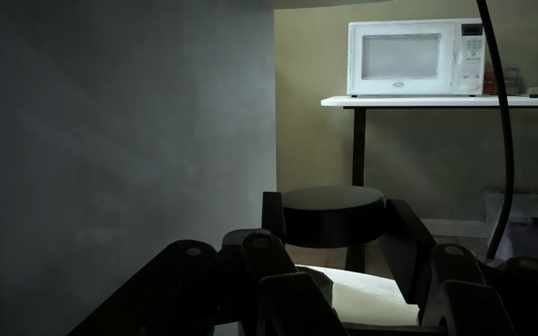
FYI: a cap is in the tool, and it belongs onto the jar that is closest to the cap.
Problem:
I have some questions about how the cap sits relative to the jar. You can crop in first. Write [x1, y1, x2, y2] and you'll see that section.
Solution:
[220, 66, 490, 336]
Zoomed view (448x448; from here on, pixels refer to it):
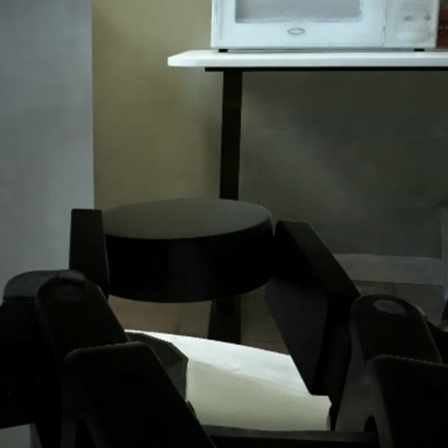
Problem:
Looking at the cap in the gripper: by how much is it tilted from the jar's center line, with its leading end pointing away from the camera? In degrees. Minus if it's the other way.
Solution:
-1
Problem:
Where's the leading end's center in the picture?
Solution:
[180, 273]
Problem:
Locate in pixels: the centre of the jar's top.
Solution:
[111, 361]
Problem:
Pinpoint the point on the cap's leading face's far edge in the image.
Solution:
[176, 249]
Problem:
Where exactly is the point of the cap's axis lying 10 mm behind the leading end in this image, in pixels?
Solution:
[177, 233]
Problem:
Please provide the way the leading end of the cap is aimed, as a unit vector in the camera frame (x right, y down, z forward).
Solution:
[0.08, 0.98, 0.15]
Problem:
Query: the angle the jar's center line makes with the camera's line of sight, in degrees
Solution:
65
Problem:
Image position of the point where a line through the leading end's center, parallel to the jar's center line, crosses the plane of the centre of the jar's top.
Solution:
[179, 362]
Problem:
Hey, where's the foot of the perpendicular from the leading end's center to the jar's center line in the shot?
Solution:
[111, 272]
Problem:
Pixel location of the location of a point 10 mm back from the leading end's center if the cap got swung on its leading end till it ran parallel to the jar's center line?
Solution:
[180, 234]
